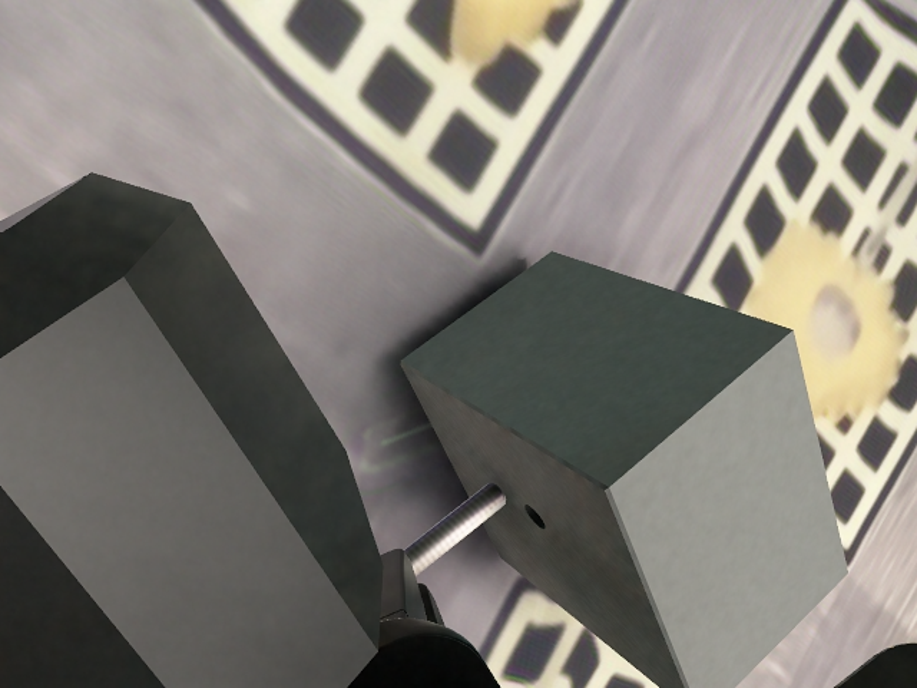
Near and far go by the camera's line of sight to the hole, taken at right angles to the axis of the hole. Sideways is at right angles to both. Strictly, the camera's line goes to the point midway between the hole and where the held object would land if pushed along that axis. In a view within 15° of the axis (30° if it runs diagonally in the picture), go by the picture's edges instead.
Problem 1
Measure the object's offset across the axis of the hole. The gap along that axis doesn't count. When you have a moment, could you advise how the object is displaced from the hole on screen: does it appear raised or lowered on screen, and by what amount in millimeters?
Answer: Raised, 8.3 mm
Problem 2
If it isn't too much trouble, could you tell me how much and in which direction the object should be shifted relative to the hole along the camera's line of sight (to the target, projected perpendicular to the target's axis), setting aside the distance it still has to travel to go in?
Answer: 3.7 mm toward the camera
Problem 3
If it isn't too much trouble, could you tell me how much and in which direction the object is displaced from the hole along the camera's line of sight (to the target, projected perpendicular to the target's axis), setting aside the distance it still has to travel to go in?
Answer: 3.7 mm away from the camera
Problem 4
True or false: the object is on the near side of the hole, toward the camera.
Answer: False
